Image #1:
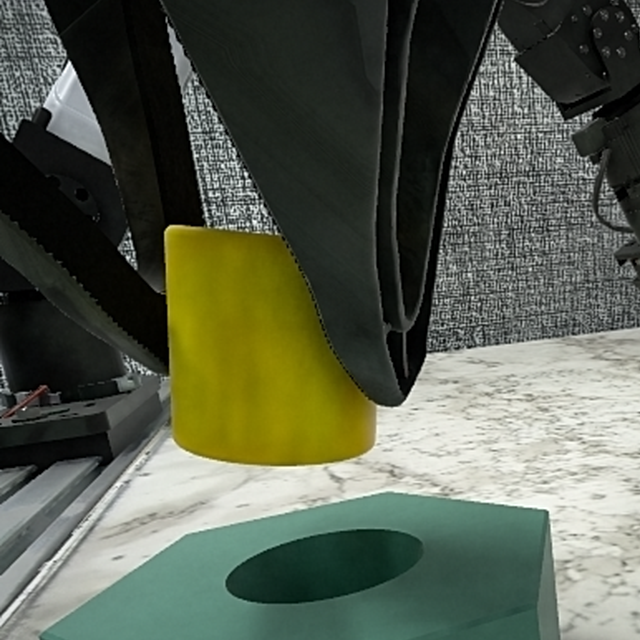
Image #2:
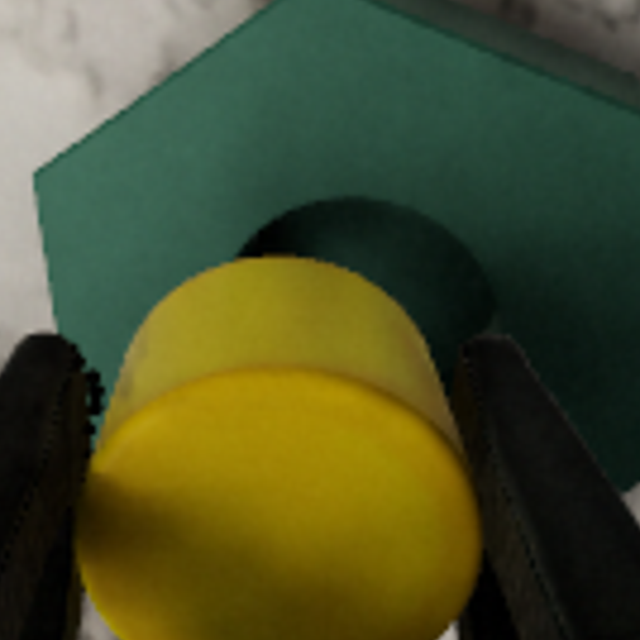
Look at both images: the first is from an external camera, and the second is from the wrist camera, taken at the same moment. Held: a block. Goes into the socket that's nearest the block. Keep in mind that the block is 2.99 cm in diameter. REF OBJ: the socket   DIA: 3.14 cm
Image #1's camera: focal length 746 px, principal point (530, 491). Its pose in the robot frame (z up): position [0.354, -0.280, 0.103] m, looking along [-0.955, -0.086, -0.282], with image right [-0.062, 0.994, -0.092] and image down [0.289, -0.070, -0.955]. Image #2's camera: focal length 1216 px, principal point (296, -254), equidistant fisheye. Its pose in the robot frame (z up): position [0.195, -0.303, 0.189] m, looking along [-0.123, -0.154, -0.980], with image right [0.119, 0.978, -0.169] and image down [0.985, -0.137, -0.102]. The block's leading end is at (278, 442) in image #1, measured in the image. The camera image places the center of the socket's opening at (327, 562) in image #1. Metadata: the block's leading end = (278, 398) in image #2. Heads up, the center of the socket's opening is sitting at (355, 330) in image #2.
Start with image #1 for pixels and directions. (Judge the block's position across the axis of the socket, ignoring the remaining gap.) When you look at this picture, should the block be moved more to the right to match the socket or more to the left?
right
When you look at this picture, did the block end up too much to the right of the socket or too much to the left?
left
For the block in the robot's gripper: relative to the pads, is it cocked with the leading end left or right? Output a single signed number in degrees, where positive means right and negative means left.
0
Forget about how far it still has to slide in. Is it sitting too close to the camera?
No
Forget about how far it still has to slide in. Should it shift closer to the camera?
Yes
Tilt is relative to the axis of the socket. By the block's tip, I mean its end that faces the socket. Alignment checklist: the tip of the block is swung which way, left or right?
left
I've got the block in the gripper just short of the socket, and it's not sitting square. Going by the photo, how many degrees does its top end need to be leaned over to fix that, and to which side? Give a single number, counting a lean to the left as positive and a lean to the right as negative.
10°
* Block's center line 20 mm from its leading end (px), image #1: (278, 312)
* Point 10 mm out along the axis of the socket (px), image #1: (317, 503)
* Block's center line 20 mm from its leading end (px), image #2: (279, 489)
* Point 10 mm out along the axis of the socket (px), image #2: (343, 364)
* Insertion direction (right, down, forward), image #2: [0.17, 0.10, 0.98]
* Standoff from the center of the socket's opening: 20.1 mm
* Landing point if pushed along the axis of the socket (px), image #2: (311, 325)
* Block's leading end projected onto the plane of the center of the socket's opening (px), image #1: (301, 561)
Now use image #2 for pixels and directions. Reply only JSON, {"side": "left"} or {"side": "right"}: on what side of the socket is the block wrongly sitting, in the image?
{"side": "left"}
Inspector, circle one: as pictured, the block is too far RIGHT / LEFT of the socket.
Left
